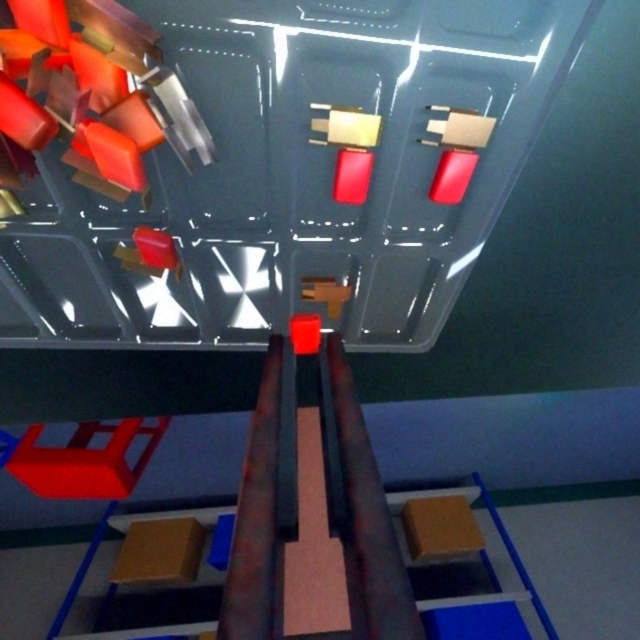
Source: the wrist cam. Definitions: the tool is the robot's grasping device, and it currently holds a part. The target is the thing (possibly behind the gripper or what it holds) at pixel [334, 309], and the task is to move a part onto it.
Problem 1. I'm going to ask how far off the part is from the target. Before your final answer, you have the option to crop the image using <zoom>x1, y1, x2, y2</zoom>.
<zoom>220, 240, 370, 390</zoom>
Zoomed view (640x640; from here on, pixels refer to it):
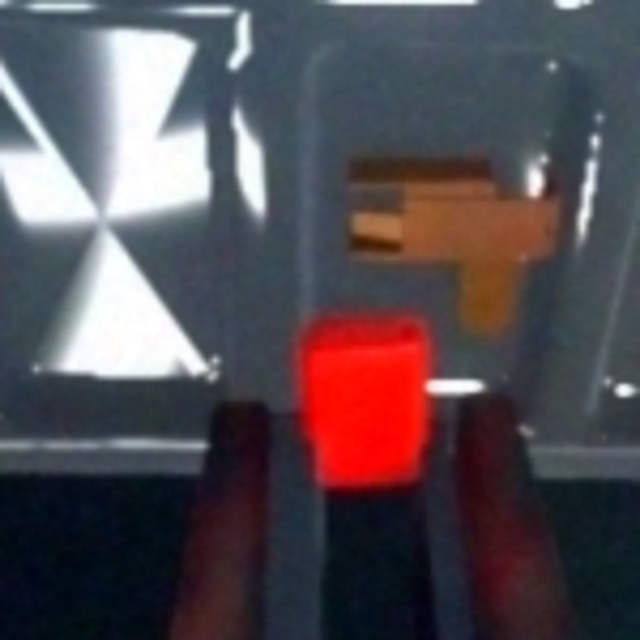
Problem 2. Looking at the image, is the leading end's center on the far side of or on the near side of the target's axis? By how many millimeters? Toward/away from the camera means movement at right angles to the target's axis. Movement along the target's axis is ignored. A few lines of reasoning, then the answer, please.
Leading end at (364, 384), target at (487, 295)
Gap along the axis ≈ 13.7 mm
Pushed straight on, it lands at (360, 266)
Its miss has a component of 42.3 px to the near side
Scale that way ≈ 10.33 px/mm
Offset = 42.3 / 10.33 = 4.1 mm
=> 4.1 mm to the near side
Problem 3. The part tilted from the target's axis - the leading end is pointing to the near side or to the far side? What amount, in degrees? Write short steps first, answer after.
If it were straight, the part would be seen about 41° from end-on
It's seen about 34° from end-on
Its rear end leans 41 - 34 = 7° to the near side, so its leading end points to the far side
=> 7° to the far side
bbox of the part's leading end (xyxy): [300, 311, 424, 452]
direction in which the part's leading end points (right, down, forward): [-0.08, -0.53, 0.84]
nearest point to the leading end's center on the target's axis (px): (508, 413)
